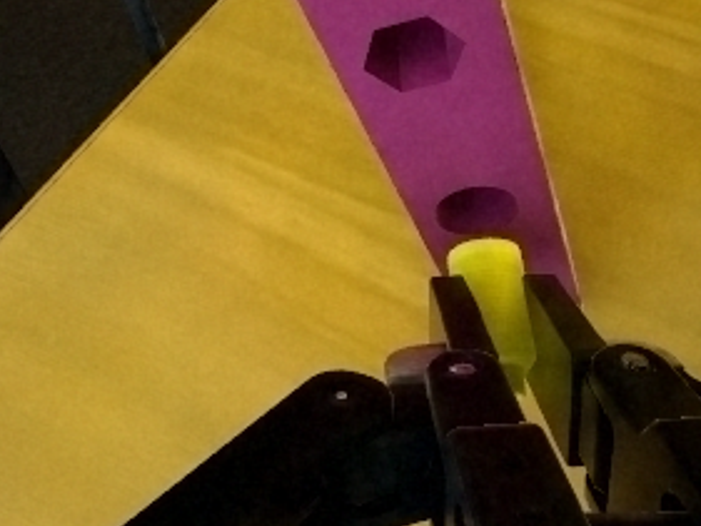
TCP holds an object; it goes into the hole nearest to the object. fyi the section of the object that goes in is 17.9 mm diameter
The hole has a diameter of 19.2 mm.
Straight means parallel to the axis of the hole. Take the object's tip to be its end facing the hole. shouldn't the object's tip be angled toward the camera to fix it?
no
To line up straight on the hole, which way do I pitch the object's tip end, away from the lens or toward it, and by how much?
Away from the lens, 6.2°
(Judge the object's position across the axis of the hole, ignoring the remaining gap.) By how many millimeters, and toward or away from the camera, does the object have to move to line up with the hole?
1.6 mm toward the camera.
